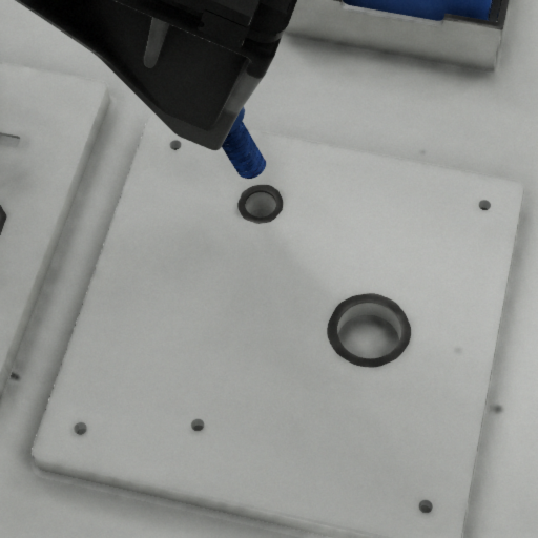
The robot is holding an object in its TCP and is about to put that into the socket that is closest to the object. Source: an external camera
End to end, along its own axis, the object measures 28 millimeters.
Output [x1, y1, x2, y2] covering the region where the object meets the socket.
[190, 110, 340, 260]
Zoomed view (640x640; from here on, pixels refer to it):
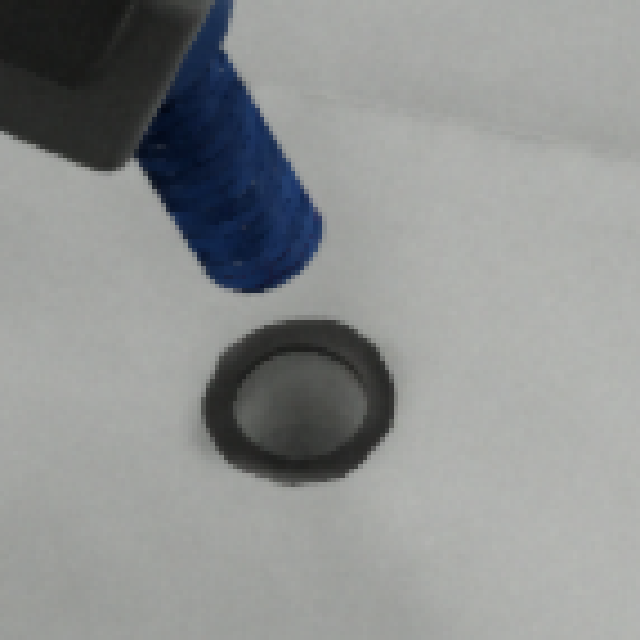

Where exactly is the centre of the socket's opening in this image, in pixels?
[300, 401]

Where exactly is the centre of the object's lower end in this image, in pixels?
[264, 246]

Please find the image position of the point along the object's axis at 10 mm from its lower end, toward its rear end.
[199, 149]

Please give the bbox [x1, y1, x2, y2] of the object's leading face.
[205, 194, 323, 298]

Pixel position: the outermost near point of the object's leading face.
[264, 296]

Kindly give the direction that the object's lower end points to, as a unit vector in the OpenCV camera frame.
[0.39, 0.54, 0.75]

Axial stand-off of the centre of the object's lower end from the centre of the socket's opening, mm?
18 mm

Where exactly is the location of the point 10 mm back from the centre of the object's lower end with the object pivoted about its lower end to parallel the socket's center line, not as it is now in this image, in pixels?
[259, 156]

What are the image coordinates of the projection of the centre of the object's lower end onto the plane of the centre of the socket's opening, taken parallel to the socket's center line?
[273, 399]

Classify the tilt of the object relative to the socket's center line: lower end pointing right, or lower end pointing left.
right

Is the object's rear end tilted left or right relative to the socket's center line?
left

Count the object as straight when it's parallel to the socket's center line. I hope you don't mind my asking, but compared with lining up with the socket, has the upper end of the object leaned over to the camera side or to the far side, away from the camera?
Far side

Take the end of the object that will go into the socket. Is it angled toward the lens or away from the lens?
Toward the lens
